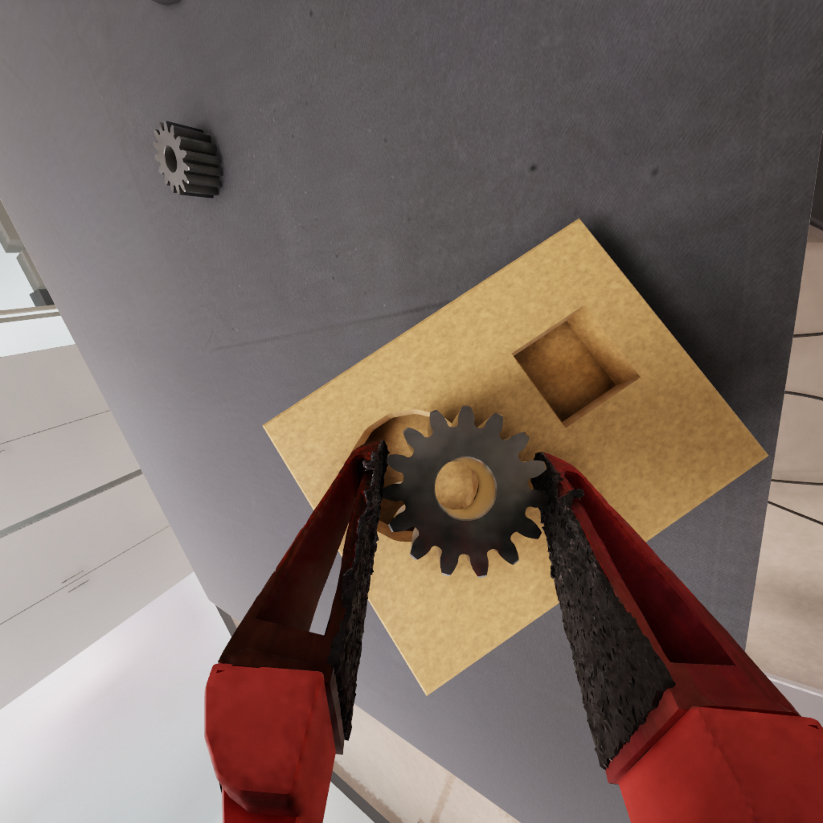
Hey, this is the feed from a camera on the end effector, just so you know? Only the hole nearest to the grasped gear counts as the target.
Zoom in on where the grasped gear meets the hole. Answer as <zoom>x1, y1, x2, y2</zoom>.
<zoom>280, 330, 640, 690</zoom>
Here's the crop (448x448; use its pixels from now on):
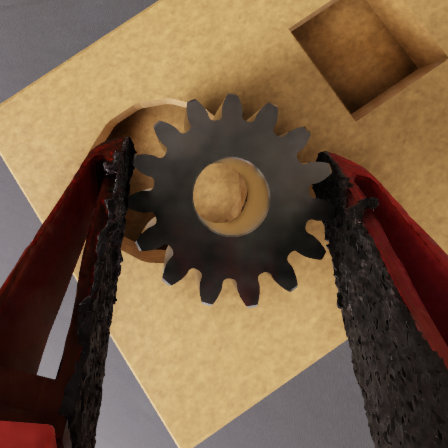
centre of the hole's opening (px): (165, 179)
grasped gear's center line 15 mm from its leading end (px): (224, 194)
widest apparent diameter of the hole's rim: 165 px
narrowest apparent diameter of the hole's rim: 161 px
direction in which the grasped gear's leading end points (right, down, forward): [0.02, 0.19, 0.98]
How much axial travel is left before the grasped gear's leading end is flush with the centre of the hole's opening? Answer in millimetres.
Unclear when looking along the axis: probably 2 to 15 mm. A side view would settle it.
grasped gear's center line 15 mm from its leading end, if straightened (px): (224, 199)
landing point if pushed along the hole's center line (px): (216, 190)
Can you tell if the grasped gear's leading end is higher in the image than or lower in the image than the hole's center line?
lower
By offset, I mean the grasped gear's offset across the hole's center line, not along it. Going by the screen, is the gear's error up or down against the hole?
The error is down on the screen.
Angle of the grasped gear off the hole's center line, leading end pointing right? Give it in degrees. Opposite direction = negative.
-0.5
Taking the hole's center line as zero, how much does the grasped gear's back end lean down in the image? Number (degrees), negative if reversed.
-4.2
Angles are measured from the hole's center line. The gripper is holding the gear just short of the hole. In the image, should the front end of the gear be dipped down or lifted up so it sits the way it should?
up
